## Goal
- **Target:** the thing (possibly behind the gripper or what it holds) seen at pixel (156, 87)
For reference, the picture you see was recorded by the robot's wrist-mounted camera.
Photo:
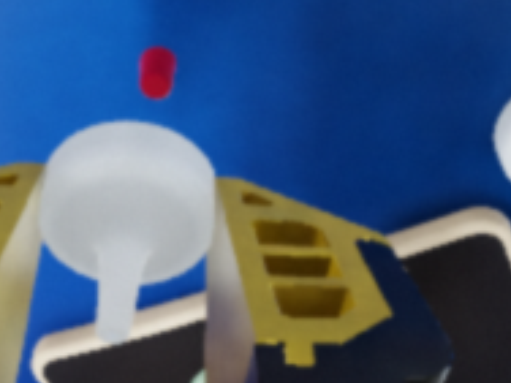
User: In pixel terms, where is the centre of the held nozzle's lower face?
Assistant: x=130, y=187
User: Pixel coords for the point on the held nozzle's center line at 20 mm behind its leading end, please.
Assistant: x=121, y=264
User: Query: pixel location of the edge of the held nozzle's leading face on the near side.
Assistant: x=136, y=120
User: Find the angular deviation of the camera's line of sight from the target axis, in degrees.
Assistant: 33.2
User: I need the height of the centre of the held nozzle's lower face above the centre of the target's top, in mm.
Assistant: 35
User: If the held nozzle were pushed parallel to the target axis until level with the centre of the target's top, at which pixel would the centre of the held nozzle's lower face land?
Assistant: x=141, y=85
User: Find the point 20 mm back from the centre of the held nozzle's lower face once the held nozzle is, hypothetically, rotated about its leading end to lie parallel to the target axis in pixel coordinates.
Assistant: x=121, y=259
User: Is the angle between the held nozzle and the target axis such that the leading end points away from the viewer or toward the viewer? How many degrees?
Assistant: 3.7° toward
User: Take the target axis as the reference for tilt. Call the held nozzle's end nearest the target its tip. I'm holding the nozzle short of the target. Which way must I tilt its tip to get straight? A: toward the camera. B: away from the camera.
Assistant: B
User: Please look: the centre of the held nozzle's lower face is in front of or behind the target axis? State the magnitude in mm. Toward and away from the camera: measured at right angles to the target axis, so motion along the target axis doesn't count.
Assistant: 0 mm
